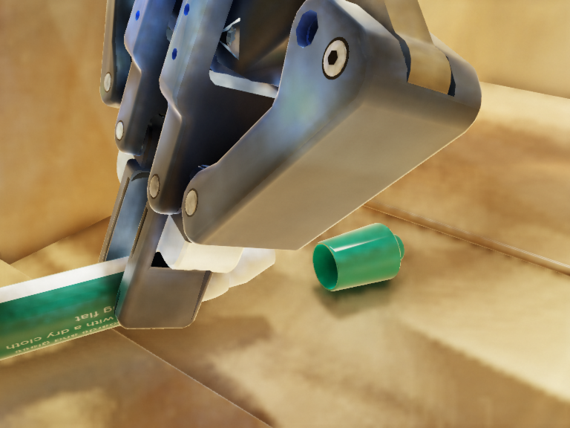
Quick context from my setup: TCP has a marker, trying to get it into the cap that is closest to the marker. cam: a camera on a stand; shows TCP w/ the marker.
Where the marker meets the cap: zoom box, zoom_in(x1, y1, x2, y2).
zoom_in(250, 130, 440, 320)
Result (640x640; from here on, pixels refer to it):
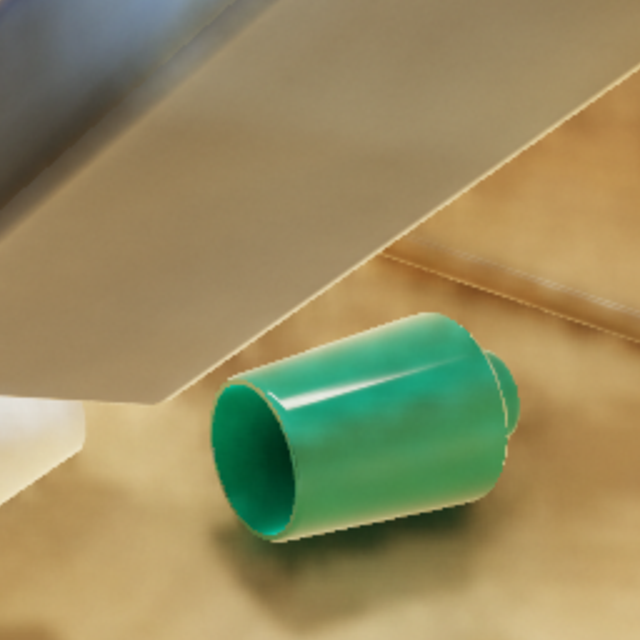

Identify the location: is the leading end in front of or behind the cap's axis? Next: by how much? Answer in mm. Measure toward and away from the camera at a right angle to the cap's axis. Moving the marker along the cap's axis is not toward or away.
in front, 1.7 mm

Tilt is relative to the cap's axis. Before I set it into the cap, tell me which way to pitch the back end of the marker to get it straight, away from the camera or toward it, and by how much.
Toward the camera by 2.4°

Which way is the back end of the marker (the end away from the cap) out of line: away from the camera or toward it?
Away from the camera

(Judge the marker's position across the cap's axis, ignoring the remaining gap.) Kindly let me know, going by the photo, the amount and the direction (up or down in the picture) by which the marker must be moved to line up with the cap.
Down, 9.0 mm

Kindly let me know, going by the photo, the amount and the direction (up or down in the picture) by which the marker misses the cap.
Up, 9.0 mm
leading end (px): (66, 407)
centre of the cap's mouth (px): (252, 459)
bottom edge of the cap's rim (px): (272, 535)
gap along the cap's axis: 18.1 mm
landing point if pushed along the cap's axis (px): (236, 365)
